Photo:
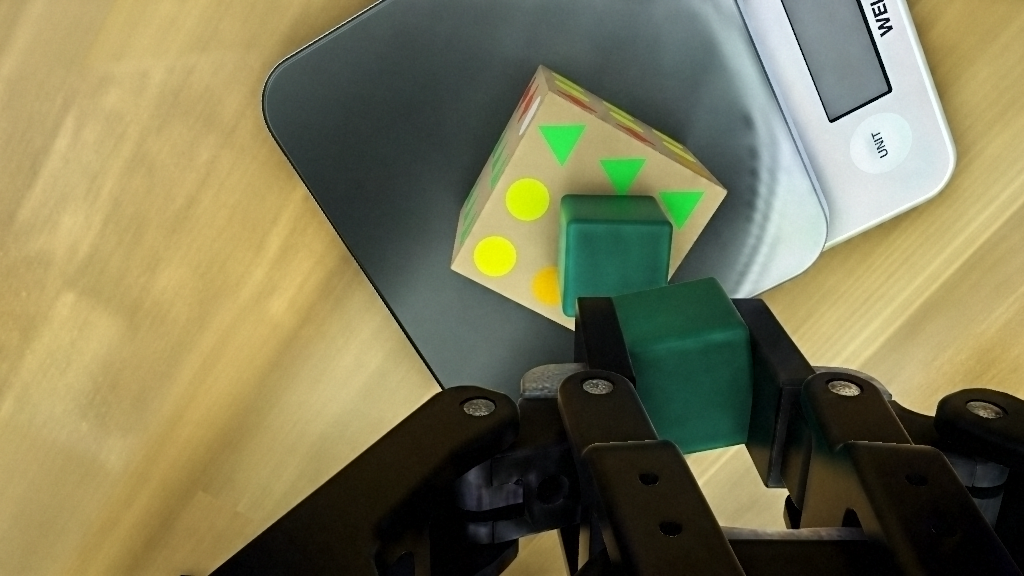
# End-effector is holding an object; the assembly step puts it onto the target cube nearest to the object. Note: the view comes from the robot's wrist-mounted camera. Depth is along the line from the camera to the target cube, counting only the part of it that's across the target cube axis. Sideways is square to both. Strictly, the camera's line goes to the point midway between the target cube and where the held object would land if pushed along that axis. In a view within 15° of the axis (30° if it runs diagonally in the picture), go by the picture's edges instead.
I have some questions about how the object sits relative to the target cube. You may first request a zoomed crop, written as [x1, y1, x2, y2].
[560, 160, 810, 410]
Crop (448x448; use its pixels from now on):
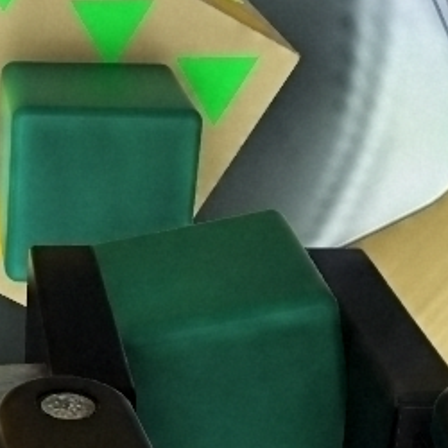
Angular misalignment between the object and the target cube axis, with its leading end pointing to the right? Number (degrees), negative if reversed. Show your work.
Leading end at (187, 319)
20 mm back along its center line: (219, 402)
If it were straight, that would be at (222, 401)
The difference has a component of 2.7 px to the left
At about 9.46 px/mm, that's 2.7 / 9.46 = 0.3 mm
Its back end leans asin(0.3 / 20) = 1° that way, so its leading end points to the right
Final answer: 1
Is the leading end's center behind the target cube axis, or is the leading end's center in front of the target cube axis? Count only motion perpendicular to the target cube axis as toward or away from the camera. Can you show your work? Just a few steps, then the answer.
Leading end at (187, 319), target cube at (103, 202)
Gap along the axis ≈ 26.8 mm
Pushed straight on, it lands at (151, 234)
Its miss has a component of 47.1 px away from the viewer
Scale that way ≈ 6.72 px/mm
Offset = 47.1 / 6.72 = 7.0 mm
Final answer: behind
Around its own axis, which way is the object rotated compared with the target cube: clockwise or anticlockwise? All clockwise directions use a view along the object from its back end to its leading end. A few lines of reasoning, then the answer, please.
Across its leading end, its midline runs from (82, 340) to (294, 298)
Matched to the target cube, that would run from (81, 317) to (294, 321)
So it's rolled about 14° anticlockwise
Final answer: anticlockwise
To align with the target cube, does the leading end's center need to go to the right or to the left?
left
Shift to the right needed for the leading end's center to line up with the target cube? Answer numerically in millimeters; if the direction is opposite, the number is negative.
-4.6
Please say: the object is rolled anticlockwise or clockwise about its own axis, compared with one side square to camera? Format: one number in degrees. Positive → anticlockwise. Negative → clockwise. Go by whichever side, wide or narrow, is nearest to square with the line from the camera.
-10
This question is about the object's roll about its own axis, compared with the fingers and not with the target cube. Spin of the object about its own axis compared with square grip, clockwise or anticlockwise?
anticlockwise
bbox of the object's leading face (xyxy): [63, 201, 306, 430]
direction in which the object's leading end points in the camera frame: [0.01, -0.39, 0.92]
